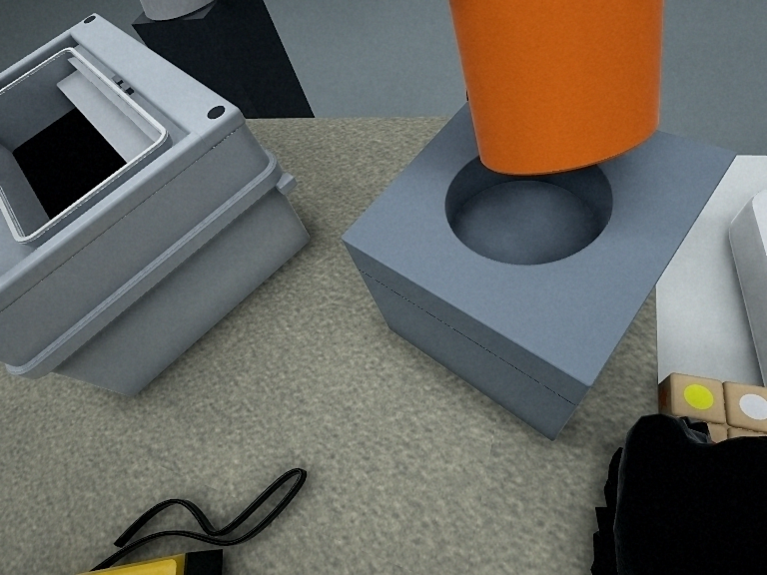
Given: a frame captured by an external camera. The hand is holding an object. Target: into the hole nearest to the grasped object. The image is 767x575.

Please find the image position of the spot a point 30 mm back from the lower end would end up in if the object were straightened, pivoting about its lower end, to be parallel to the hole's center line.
(579, 40)
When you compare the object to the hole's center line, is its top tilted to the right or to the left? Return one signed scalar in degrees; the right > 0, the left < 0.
-13
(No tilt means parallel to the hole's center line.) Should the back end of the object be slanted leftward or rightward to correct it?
It should be slanted rightward.
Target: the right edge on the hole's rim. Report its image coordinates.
(613, 202)
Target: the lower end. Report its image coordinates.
(562, 139)
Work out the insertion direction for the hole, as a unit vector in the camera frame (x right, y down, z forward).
[0.23, 0.49, 0.84]
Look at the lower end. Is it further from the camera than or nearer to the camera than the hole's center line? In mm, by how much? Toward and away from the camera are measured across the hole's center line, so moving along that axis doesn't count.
further, 8.7 mm
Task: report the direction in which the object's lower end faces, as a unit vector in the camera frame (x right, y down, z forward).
[0.32, 0.79, 0.53]
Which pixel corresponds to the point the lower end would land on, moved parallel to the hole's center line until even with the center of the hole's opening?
(555, 179)
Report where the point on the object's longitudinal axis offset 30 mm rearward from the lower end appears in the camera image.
(552, 27)
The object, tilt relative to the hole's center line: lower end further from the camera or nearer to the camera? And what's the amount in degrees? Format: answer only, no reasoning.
nearer, 22°
